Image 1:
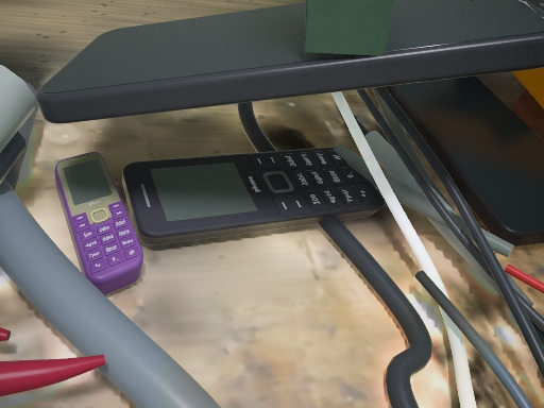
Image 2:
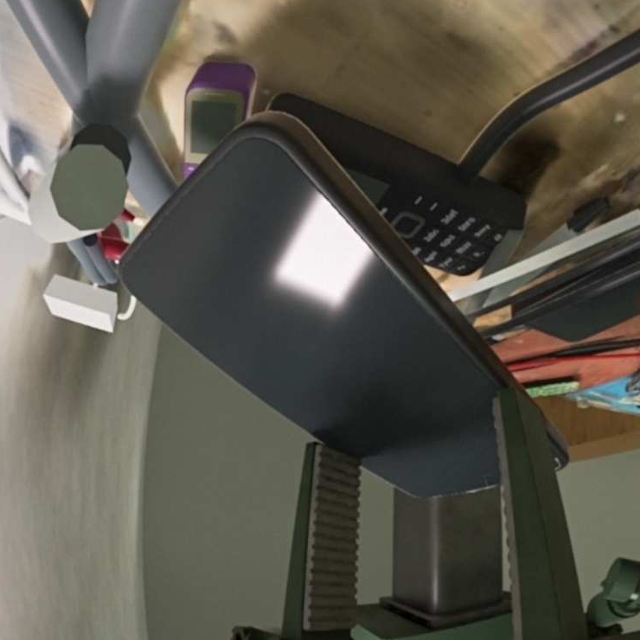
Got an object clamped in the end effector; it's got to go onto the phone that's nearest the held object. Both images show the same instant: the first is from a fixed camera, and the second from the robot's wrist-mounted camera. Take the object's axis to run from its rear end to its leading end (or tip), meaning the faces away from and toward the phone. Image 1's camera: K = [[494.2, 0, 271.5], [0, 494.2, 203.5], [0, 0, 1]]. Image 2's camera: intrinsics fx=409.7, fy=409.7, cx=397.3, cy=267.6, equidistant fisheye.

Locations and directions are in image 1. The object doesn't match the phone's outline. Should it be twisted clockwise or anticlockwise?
anticlockwise
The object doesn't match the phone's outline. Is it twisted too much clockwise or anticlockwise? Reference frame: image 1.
clockwise
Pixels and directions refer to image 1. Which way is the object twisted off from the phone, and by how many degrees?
Clockwise, 22.5°
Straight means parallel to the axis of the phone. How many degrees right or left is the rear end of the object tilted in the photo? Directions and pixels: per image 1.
19.1° left.
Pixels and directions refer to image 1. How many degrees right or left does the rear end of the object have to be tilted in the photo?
19.1° right.
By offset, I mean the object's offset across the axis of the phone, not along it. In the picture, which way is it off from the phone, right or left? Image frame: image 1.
right
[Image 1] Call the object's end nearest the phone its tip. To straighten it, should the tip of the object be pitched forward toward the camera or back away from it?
The tip should be pitched back away from the camera.
